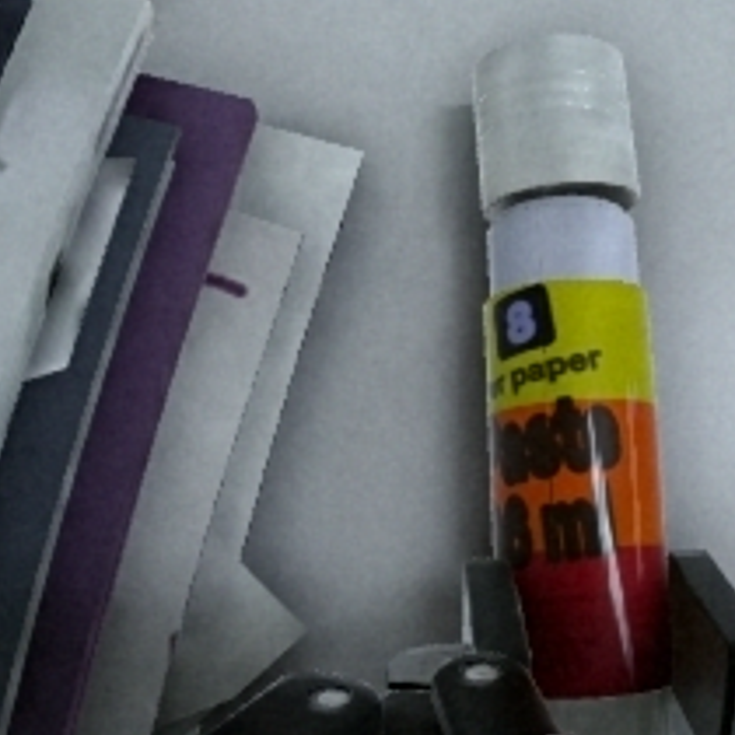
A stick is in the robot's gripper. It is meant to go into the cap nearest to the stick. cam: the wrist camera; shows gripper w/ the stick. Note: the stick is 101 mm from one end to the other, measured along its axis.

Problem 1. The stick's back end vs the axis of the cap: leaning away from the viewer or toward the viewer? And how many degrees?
Toward, 3 degrees
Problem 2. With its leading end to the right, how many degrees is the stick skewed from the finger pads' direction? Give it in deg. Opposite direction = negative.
-1
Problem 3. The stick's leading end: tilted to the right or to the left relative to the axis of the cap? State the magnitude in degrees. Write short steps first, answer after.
Leading end at (560, 218)
50 mm back along its center line: (577, 492)
If it were straight, that would be at (584, 493)
The difference has a component of 7.0 px to the left
At about 5.83 px/mm, that's 7.0 / 5.83 = 1.2 mm
Its back end leans asin(1.2 / 50) = 1° that way, so its leading end points to the right
=> Right, 1 degree
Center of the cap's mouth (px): (561, 208)
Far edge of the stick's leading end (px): (562, 240)
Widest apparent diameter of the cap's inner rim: 148 px
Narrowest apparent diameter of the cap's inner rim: 45 px
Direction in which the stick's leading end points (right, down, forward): [-0.03, -0.92, 0.39]
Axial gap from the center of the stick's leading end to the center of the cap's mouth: 1.3 mm
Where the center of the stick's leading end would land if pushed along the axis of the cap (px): (559, 211)
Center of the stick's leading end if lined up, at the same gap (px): (562, 215)
